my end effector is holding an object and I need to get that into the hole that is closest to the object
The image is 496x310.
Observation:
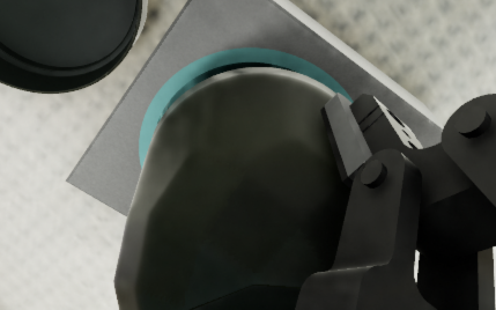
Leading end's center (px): (259, 168)
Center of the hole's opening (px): (253, 158)
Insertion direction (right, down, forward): [0.03, -0.35, 0.94]
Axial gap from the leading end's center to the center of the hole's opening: 13.9 mm
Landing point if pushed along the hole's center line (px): (260, 148)
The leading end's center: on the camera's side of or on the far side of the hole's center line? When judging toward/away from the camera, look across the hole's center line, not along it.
Camera's side
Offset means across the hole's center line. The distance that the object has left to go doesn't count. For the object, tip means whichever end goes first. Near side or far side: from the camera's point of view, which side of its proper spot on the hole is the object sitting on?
Near side
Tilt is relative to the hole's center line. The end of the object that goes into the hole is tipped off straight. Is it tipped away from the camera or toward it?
toward
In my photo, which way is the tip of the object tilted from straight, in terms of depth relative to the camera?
Toward the camera
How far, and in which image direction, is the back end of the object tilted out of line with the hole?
4.1° to the right
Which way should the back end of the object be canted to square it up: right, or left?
It should be canted left.
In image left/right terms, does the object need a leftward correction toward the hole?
Yes
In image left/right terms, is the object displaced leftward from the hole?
No
